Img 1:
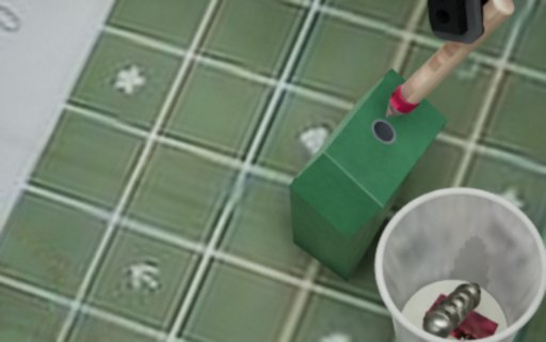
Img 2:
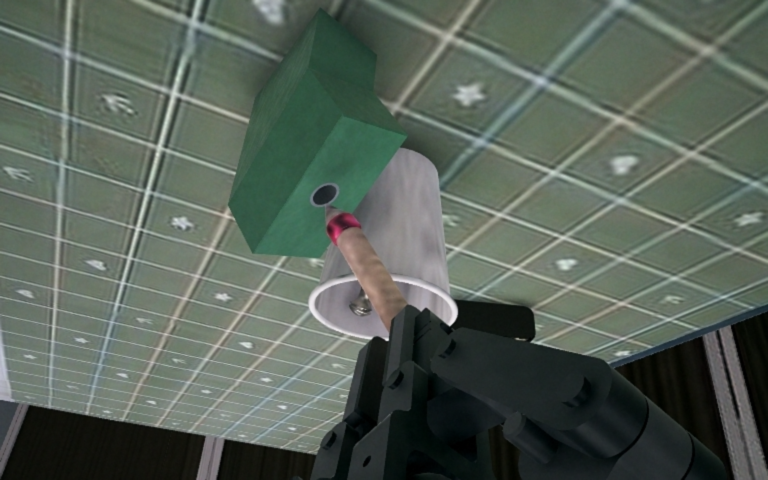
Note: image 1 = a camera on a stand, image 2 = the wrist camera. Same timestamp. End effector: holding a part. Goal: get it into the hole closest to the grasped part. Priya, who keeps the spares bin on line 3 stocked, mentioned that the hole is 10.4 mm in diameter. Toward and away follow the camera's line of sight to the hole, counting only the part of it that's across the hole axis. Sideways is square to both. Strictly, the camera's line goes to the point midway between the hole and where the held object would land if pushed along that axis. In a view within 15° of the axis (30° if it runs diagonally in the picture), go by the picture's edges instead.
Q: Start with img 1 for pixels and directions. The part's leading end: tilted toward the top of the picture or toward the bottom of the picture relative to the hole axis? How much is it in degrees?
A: 0°
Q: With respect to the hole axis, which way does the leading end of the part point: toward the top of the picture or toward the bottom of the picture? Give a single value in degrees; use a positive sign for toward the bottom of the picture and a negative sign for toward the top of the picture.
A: 0
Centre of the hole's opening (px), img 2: x=324, y=195
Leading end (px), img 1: x=386, y=116
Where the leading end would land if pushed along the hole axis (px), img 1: x=378, y=124
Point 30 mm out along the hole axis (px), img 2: x=359, y=248
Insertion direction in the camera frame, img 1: [-0.49, 0.48, 0.72]
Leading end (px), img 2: x=326, y=204
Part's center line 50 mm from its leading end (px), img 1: x=448, y=57
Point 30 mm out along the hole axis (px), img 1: x=420, y=97
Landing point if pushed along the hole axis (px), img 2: x=318, y=192
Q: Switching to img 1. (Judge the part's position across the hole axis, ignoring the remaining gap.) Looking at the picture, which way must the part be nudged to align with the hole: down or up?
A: Down
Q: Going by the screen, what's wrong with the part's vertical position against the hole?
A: It's high
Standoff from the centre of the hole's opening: 7.0 mm
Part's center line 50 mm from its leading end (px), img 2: x=387, y=301
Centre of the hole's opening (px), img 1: x=383, y=131
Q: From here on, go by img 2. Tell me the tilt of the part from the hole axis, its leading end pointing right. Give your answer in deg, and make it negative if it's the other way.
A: 0
